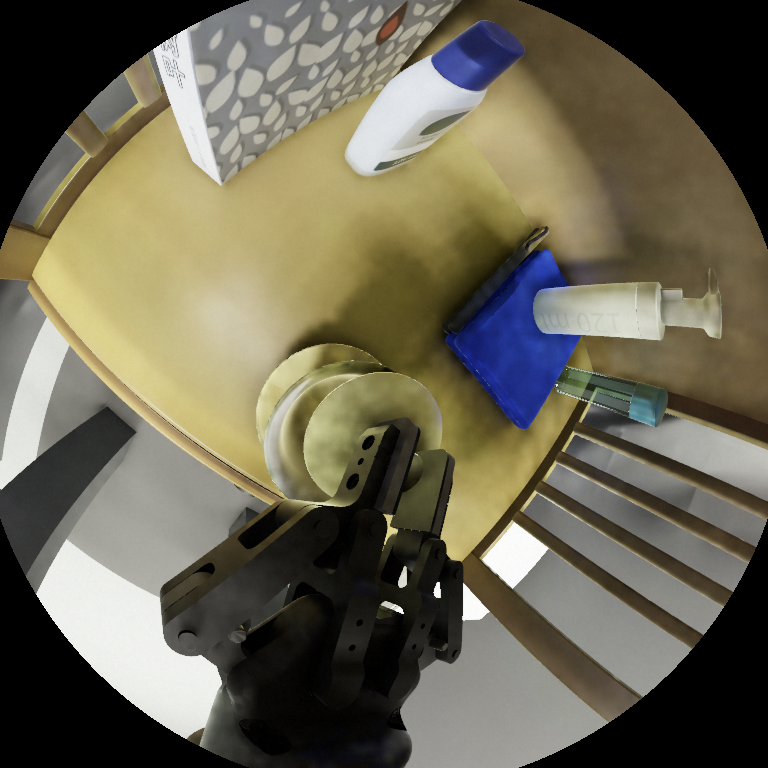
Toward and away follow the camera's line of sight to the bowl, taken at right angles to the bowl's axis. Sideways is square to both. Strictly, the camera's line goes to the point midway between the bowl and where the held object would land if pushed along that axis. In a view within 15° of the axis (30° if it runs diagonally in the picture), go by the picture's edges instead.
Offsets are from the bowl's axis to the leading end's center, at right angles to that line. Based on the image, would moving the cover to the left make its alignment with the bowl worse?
No

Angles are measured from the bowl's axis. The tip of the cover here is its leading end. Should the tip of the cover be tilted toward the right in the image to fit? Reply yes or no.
no

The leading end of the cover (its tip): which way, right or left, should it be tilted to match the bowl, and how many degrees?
Left, 2°

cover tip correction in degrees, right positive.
-2
